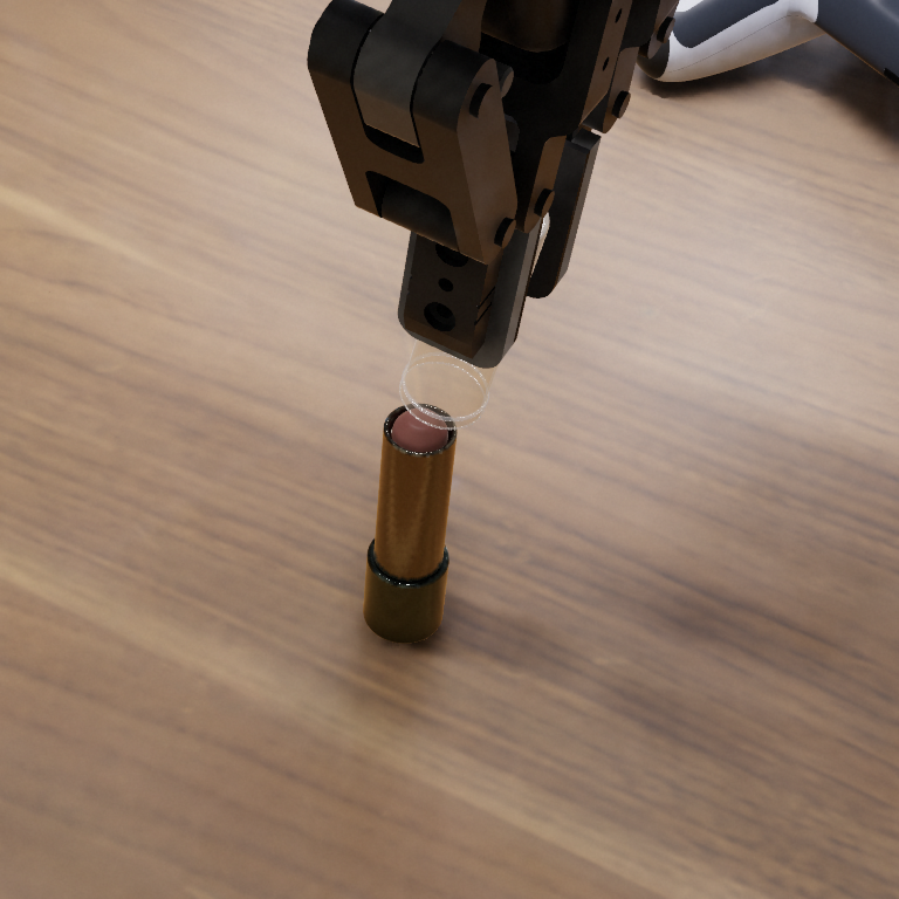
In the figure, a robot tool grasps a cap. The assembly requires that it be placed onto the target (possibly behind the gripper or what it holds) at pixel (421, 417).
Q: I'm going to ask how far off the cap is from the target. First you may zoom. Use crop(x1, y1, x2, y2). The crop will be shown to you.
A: crop(370, 330, 500, 460)
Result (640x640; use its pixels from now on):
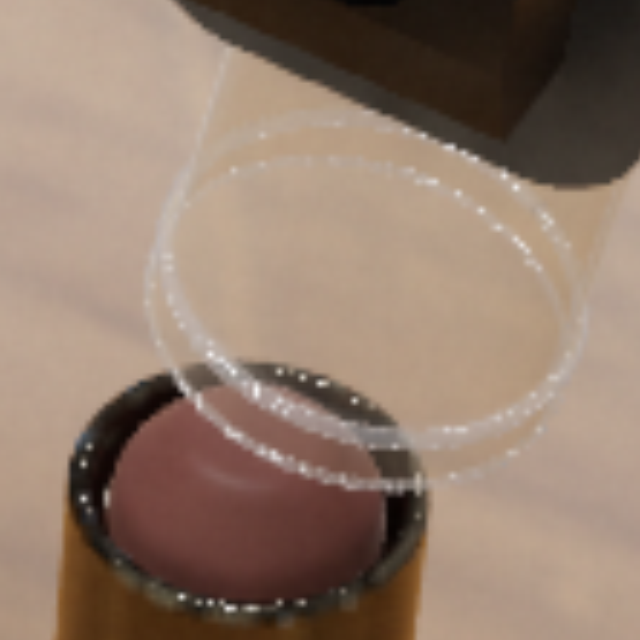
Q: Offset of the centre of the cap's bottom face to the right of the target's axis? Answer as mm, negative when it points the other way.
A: 3.7
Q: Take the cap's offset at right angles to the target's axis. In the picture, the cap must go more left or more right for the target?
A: More left
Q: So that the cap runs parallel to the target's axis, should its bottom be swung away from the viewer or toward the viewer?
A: toward
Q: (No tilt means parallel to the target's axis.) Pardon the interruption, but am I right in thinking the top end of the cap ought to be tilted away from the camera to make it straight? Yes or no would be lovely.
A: Yes
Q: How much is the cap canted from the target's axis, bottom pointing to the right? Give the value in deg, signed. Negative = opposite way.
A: -9
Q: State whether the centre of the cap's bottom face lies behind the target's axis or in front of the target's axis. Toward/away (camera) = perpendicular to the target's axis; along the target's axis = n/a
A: behind
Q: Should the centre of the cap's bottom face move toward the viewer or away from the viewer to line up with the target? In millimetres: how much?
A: toward, 5.1 mm
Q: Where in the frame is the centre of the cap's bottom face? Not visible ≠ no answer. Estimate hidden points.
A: (357, 323)
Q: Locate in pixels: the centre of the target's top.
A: (255, 431)
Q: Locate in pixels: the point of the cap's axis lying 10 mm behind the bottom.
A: (412, 163)
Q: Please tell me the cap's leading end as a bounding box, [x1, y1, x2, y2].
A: [144, 159, 569, 492]
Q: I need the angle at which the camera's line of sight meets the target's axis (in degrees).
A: 45 degrees
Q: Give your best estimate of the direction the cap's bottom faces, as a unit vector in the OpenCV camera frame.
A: [-0.22, 0.63, 0.75]
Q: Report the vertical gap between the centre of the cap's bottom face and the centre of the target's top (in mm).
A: 1.8 mm
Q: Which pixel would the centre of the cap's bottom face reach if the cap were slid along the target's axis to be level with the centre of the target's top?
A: (354, 354)
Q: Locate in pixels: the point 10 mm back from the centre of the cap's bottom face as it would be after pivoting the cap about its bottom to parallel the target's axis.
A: (376, 147)
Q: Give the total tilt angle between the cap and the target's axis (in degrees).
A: 9 degrees
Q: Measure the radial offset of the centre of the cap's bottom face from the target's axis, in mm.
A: 6.3 mm
